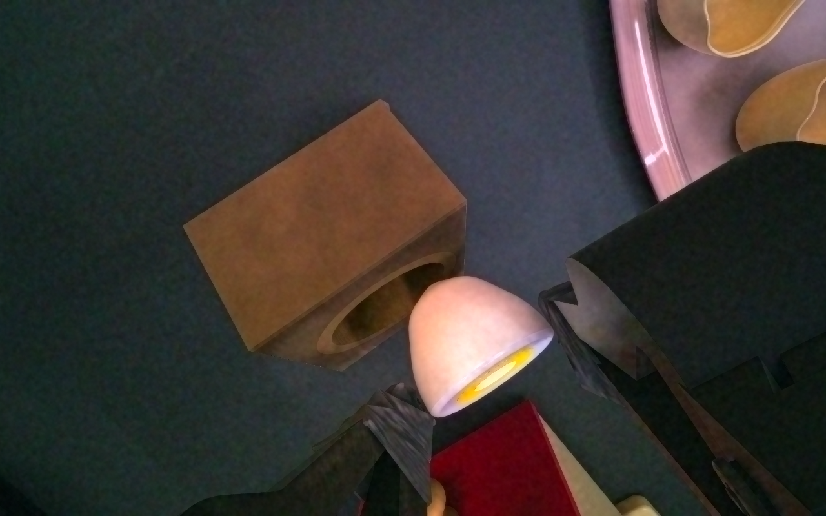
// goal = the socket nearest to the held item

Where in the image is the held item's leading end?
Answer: [432, 286]

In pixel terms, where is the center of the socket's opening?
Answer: [390, 305]

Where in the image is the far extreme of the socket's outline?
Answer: [401, 316]

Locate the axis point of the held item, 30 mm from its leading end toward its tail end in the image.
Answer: [492, 372]

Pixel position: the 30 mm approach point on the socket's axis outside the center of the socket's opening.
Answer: [449, 391]

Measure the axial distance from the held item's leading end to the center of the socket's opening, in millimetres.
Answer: 3.0 mm

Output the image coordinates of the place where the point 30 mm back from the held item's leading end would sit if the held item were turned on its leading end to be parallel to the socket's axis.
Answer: [495, 371]

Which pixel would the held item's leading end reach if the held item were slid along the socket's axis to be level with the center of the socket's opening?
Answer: [426, 278]

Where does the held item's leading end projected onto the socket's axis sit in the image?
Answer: [395, 313]

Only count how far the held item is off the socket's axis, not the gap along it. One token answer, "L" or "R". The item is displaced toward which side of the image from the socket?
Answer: R

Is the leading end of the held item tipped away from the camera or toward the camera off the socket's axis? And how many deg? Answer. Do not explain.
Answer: Away, 8.6°

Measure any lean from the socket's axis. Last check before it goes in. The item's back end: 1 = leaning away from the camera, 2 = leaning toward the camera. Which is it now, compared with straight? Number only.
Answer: 2

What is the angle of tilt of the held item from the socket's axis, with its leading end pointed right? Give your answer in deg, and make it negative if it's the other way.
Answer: 2.1

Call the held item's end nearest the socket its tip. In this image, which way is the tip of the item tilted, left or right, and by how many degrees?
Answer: Right, 2.1 degrees
